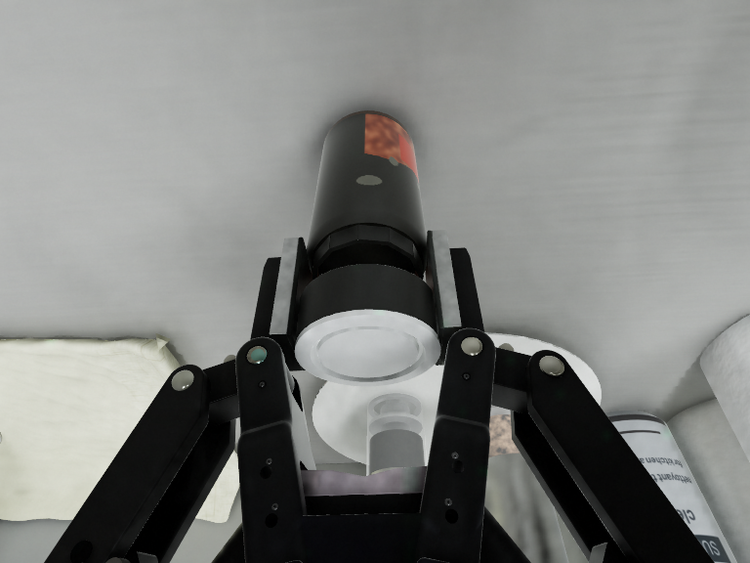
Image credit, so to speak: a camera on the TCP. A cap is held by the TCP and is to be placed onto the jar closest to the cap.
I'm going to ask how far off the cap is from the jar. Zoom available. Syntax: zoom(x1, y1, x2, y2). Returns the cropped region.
zoom(280, 160, 500, 380)
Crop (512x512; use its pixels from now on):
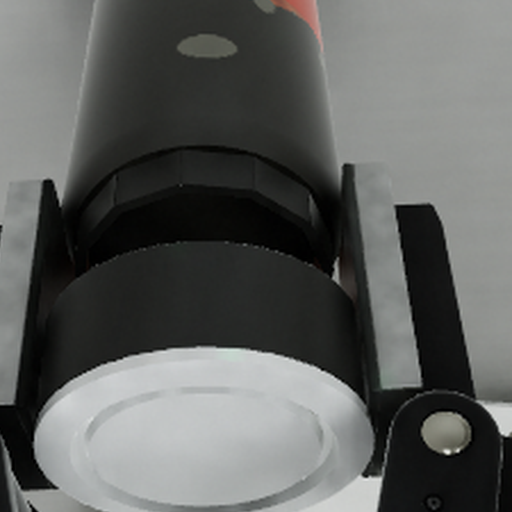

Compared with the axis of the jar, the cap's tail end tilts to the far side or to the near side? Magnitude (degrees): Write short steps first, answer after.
If it were straight, the cap would be seen about 49° from end-on
It's seen about 55° from end-on
Its tail end leans 55 - 49 = 6° to the far side, so its leading end points to the near side
Answer: 6° to the far side

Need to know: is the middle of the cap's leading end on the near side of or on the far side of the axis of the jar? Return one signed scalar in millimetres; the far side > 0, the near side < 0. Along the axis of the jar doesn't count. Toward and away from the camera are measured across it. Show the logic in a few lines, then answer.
Leading end at (203, 342), jar at (203, 284)
Gap along the axis ≈ 8.9 mm
Pushed straight on, it lands at (203, 293)
Its miss has a component of 9.1 px to the far side
Scale that way ≈ 5.1 px/mm
Offset = 9.1 / 5.1 = 1.8 mm
Answer: 1.8

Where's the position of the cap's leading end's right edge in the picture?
(360, 341)

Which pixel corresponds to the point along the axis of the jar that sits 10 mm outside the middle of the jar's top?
(202, 339)

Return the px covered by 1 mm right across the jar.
7.3

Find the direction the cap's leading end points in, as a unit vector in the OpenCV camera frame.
[-0.02, -0.79, 0.62]

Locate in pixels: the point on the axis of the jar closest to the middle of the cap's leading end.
(202, 333)
